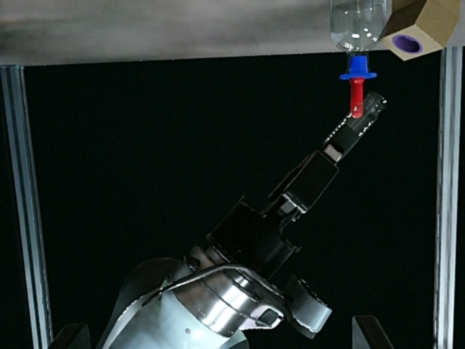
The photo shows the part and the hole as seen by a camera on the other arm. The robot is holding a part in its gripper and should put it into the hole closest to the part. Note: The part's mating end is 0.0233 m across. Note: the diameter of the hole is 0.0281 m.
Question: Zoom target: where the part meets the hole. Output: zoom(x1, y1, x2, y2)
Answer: zoom(315, 0, 465, 150)
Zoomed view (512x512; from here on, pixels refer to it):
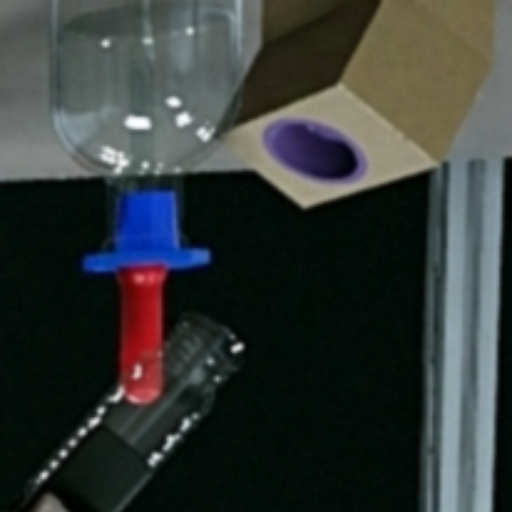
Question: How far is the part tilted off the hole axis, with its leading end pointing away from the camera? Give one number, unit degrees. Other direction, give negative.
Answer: 0
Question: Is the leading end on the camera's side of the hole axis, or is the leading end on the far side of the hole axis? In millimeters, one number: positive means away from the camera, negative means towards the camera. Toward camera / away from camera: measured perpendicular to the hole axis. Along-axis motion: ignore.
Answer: -8.1
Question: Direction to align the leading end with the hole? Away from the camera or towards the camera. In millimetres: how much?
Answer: away, 8.1 mm
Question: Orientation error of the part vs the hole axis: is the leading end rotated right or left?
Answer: right
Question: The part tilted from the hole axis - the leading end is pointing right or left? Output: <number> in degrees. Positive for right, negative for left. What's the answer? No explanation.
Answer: 13
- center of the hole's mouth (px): (314, 152)
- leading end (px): (214, 337)
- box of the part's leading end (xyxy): [183, 310, 246, 363]
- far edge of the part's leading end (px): (207, 350)
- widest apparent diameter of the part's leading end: 77 px
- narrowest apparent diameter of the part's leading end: 30 px
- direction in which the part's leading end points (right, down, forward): [0.66, -0.75, 0.05]
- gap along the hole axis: 72.6 mm
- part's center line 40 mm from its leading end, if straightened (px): (154, 448)
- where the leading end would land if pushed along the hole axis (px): (320, 139)
